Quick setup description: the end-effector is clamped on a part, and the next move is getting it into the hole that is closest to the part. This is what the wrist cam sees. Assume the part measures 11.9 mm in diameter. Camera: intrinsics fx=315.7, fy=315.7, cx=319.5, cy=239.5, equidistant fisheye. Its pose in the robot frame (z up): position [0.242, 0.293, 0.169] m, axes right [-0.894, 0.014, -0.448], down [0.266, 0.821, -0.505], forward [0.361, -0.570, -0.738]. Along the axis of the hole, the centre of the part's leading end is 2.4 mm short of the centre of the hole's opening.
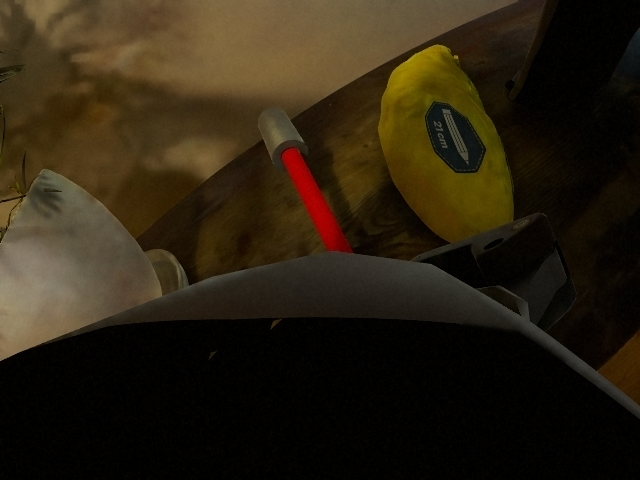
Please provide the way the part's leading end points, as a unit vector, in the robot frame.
[0.27, -0.89, 0.36]
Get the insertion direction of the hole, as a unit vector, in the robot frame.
[0.34, -0.94, 0.00]
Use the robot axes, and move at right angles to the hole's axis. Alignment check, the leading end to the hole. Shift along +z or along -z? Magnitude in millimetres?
-z, 5 mm
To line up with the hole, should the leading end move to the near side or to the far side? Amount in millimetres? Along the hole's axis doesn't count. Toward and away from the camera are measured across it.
Far side, 5 mm
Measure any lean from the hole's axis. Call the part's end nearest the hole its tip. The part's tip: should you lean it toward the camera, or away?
away
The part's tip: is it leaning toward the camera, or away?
toward
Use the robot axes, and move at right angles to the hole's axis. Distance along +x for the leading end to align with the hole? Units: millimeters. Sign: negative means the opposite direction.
1
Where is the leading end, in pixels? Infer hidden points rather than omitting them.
(289, 152)
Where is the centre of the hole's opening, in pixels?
(290, 156)
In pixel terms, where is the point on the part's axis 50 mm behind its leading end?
(321, 215)
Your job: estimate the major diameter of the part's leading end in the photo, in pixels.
17 px
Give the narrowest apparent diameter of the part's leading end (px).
10 px
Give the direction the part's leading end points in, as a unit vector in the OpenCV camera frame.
[-0.42, -0.84, 0.34]
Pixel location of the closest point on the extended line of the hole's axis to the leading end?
(291, 157)
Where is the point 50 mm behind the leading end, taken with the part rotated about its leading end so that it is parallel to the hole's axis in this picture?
(312, 197)
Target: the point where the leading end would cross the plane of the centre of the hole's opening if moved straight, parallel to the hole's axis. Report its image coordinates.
(288, 150)
